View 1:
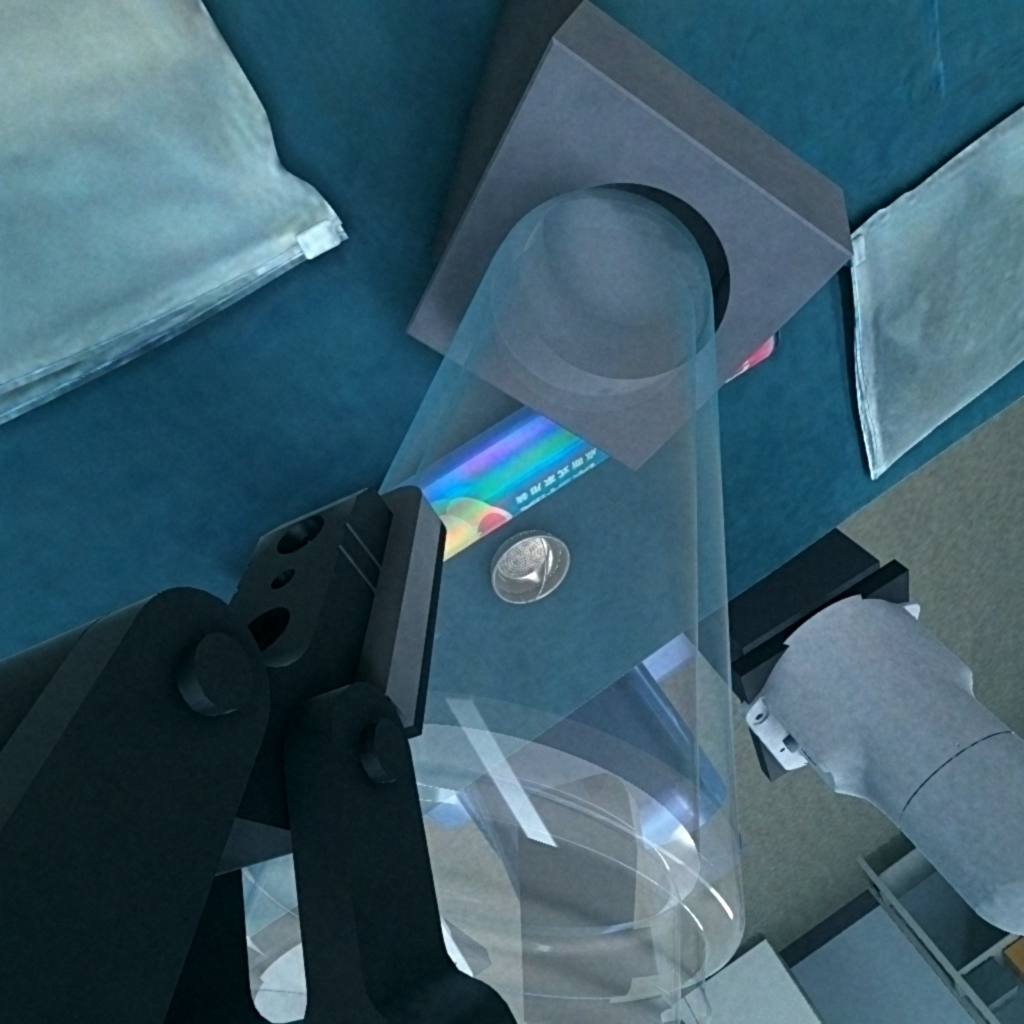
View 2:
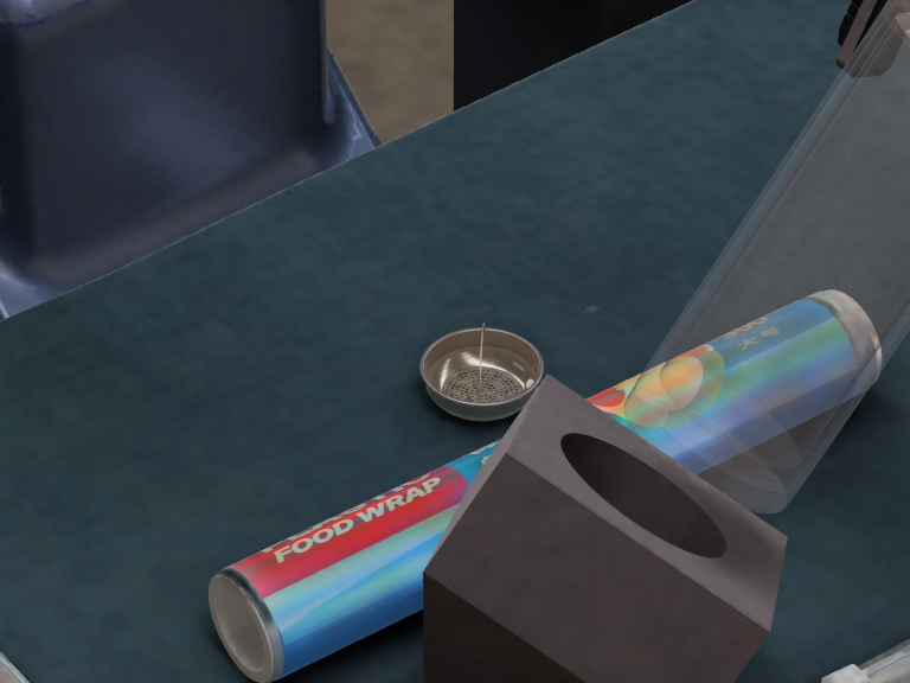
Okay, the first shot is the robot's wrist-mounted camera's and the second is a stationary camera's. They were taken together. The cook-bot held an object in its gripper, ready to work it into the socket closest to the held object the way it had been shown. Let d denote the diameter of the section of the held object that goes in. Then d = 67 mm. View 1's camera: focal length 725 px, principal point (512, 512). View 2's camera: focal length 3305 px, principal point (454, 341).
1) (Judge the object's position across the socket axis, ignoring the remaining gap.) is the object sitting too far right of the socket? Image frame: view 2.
yes

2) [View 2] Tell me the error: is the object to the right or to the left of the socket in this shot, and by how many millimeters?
To the right, 8.9 millimeters

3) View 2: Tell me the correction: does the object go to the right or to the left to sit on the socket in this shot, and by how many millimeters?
To the left, 8.9 millimeters

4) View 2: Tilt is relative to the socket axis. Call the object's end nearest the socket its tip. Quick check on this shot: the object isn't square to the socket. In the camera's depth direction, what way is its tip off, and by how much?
Away from the camera, 4°

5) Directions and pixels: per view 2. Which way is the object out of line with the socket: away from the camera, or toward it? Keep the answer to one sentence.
It is out of line toward the camera.

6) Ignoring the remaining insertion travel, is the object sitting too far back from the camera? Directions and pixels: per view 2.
No.

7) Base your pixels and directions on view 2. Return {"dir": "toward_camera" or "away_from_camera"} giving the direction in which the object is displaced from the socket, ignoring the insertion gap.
{"dir": "toward_camera"}
